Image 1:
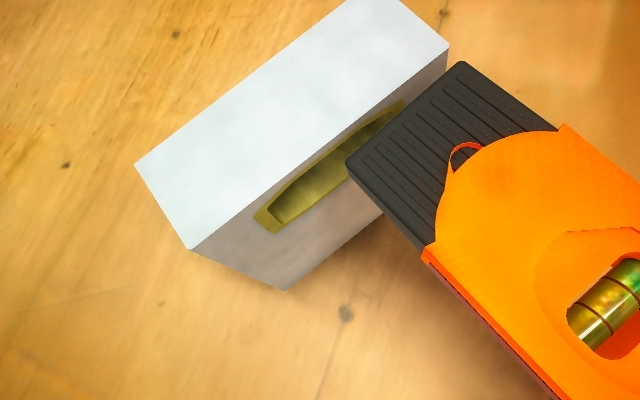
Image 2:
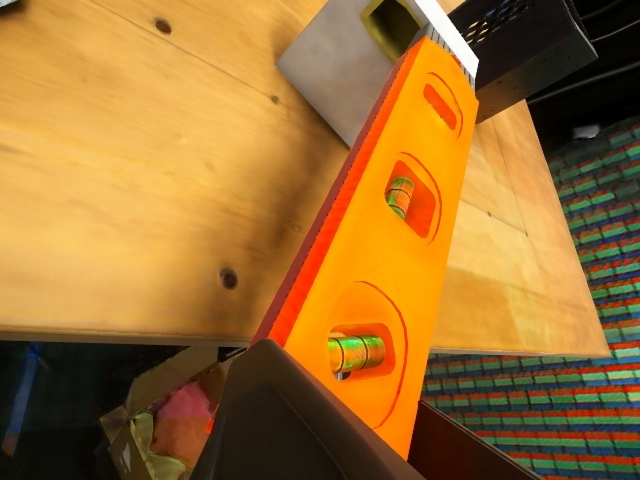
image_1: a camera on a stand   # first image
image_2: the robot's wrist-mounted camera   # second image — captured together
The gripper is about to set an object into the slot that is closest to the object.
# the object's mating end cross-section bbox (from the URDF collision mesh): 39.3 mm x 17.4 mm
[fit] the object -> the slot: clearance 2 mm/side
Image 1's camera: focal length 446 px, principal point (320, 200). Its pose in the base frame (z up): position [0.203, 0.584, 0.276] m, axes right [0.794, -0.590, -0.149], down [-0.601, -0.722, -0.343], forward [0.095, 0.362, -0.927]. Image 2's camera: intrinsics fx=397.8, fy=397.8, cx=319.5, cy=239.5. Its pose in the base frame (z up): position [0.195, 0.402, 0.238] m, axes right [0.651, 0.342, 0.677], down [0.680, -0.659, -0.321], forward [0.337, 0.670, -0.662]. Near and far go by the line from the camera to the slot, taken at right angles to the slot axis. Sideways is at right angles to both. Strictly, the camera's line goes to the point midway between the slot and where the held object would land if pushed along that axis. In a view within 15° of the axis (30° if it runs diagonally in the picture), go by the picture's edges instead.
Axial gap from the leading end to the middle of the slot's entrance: 6.0 mm
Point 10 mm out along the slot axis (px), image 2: (399, 46)
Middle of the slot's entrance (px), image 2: (403, 40)
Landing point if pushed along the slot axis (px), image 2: (448, 52)

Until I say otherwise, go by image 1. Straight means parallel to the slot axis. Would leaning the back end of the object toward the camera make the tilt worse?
No

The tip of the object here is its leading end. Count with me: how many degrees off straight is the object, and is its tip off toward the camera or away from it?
4 degrees, toward the camera.
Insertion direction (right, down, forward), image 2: [0.34, -0.66, 0.67]
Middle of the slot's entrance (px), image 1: (333, 170)
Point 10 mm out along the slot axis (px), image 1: (355, 195)
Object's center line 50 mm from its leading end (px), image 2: (429, 103)
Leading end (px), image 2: (446, 55)
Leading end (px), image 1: (401, 115)

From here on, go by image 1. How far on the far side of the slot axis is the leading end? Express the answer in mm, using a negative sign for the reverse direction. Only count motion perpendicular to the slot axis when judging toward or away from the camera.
-9.7

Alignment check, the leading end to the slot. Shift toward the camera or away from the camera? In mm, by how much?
Away, 9.7 mm
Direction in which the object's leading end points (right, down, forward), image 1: [-0.64, -0.71, 0.30]

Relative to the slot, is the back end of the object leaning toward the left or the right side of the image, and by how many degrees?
Toward the right side, 2 degrees

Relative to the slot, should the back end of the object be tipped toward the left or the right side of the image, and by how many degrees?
Toward the left side, 2 degrees

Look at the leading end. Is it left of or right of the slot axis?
Right

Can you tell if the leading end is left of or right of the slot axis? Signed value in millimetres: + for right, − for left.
22.9
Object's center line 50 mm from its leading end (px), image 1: (561, 265)
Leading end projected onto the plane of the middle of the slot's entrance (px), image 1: (386, 100)

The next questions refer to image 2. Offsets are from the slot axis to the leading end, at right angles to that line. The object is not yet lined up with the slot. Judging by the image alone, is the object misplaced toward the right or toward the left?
Toward the right
